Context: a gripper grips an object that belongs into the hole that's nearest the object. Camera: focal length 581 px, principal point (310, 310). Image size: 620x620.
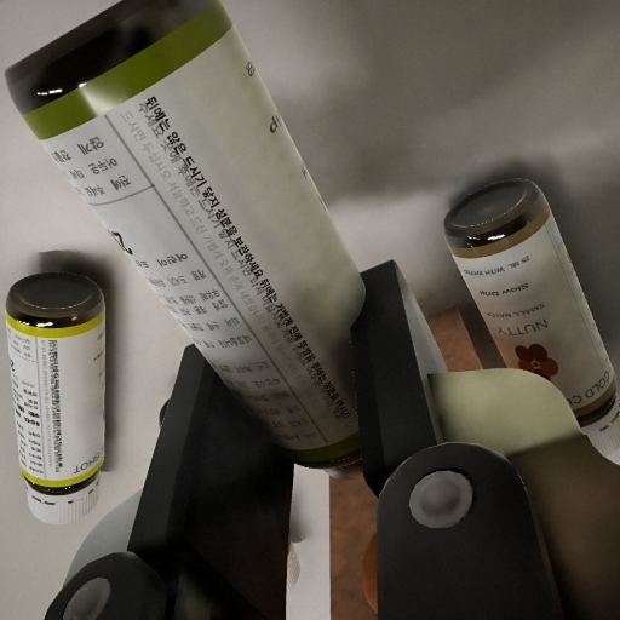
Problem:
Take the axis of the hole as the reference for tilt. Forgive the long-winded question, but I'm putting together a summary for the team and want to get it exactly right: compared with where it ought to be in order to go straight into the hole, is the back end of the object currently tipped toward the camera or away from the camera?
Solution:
Toward

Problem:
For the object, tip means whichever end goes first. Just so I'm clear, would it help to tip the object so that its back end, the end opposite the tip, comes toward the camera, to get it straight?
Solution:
No

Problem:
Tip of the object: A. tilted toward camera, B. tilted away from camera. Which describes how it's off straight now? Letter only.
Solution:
B

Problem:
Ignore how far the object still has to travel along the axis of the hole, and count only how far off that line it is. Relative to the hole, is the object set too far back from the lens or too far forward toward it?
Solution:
Too far back from the lens, 7.6 mm.

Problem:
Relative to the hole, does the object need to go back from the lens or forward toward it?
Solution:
Forward toward the lens, 7.6 mm.

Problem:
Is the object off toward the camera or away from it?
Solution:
away
